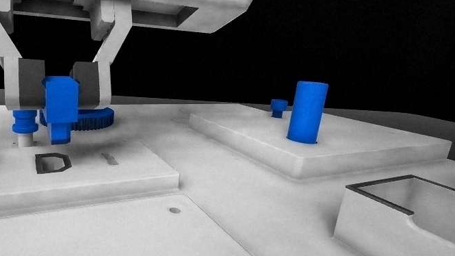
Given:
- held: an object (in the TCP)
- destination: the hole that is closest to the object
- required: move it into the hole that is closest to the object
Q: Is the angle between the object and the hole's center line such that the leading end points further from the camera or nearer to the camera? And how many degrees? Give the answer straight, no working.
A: Further, 2 degrees
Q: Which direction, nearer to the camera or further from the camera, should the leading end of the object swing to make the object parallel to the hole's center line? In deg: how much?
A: Nearer, 2 degrees
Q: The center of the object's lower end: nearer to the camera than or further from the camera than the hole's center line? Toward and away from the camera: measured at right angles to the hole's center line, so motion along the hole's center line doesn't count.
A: Nearer
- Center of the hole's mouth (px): (53, 162)
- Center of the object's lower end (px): (58, 137)
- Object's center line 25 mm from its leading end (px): (58, 81)
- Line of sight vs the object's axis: 70 degrees
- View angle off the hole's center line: 68 degrees
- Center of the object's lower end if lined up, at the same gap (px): (52, 135)
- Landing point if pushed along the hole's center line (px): (58, 164)
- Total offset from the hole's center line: 4.5 mm
